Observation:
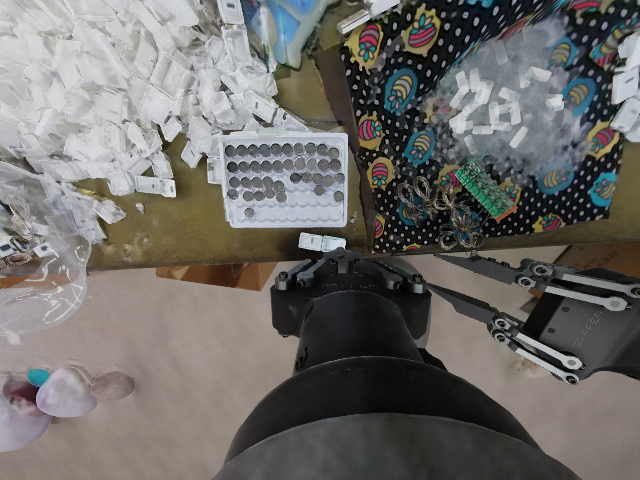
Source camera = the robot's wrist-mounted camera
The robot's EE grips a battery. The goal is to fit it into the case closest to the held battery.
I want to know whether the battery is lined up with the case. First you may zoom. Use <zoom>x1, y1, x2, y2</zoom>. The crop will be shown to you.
<zoom>320, 200, 420, 300</zoom>
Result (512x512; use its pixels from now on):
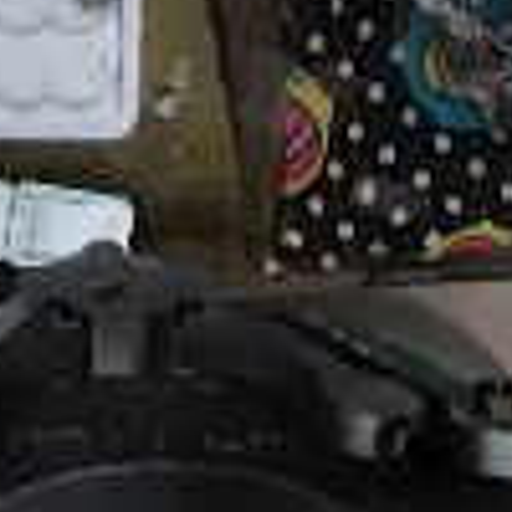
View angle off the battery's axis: 26°
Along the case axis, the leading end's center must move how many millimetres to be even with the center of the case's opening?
Unclear at this size: probably 0 to 18 mm. A closer look would help.
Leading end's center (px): (102, 259)
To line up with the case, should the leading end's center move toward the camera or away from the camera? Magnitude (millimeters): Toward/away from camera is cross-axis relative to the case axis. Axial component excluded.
Toward, 2.7 mm
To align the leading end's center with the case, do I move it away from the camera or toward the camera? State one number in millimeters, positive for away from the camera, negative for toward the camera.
-2.7
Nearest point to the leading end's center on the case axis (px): (70, 251)
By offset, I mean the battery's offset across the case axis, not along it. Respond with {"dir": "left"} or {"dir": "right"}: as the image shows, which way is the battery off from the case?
{"dir": "right"}
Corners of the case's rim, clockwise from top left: (22, 195), (127, 213), (114, 275), (11, 257)
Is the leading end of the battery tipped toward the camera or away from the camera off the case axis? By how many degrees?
Unclear from this view: somewhere between 39° toward and 43° away. A closer look or another angle would help.
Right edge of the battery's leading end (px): (128, 256)
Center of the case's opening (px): (69, 236)
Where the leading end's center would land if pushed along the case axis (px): (99, 243)
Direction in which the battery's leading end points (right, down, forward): [0.05, -0.39, 0.92]
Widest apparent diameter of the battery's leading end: 52 px
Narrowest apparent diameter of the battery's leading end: 46 px
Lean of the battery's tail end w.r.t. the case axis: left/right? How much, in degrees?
Can't tell exactly from this view: probably between 13° left and 69° right. I'd look again from closer, or from another side.
